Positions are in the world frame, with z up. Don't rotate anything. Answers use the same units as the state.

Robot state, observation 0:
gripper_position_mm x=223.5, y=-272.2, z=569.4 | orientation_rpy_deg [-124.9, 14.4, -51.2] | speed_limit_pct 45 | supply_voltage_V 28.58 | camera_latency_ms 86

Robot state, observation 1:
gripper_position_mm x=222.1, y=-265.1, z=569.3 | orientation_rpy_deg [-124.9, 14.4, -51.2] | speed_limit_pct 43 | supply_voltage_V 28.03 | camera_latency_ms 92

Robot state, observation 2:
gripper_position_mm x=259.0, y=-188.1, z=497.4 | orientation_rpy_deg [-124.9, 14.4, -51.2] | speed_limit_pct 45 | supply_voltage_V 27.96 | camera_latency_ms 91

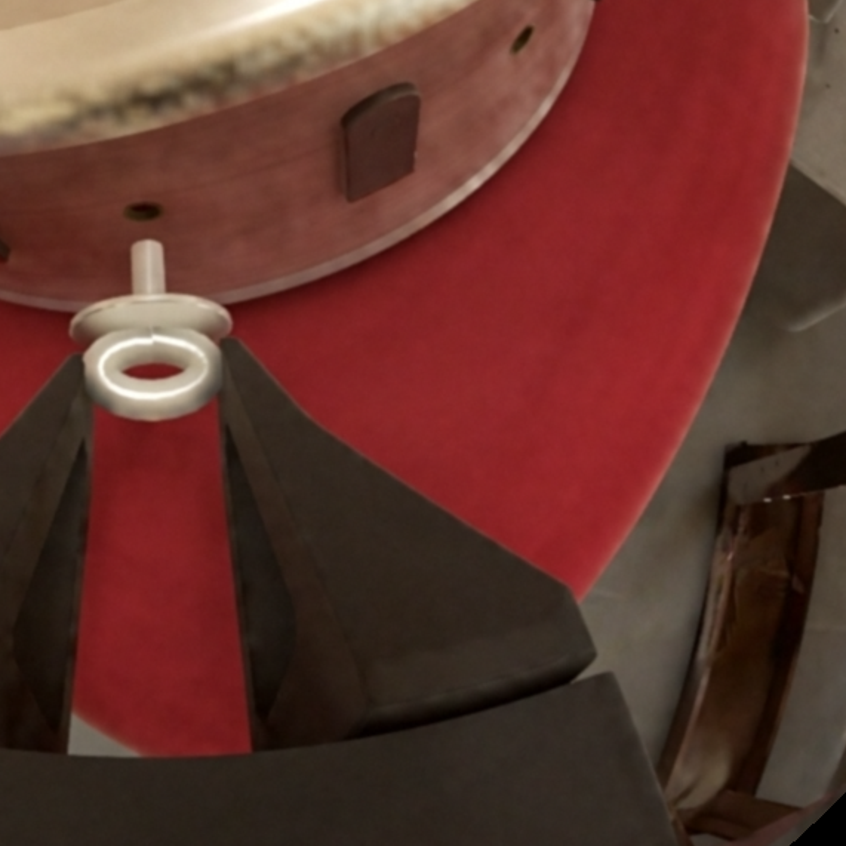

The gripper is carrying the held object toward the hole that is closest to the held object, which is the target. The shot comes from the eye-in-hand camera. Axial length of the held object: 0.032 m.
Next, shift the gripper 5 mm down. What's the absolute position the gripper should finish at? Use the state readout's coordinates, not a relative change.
x=259.0, y=-188.1, z=492.4
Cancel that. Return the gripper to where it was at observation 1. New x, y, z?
x=222.1, y=-265.1, z=569.3
